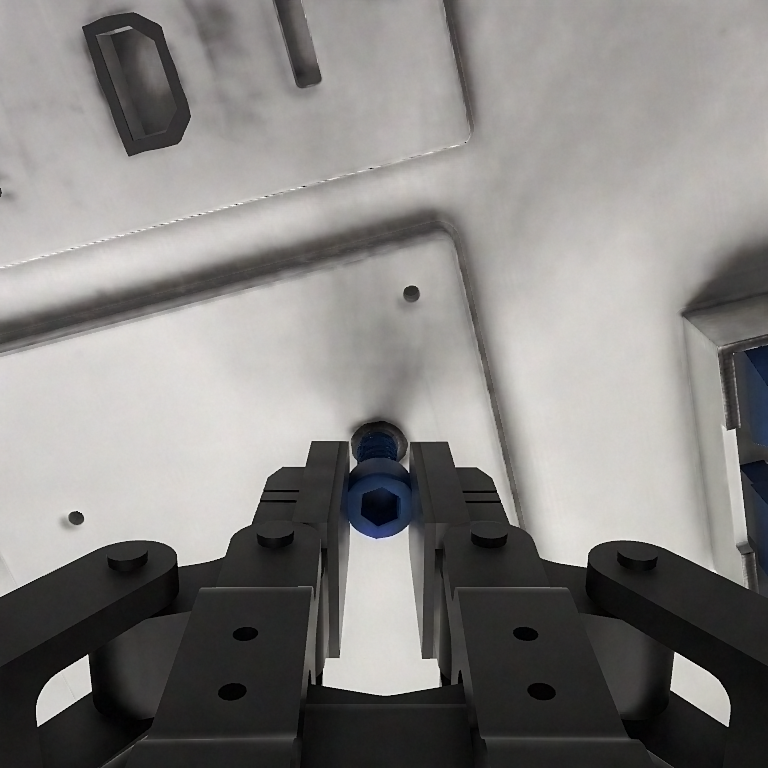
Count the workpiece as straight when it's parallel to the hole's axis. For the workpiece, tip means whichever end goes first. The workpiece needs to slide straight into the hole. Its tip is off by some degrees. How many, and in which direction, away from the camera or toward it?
6 degrees, away from the camera.

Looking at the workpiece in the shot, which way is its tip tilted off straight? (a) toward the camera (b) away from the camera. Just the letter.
b
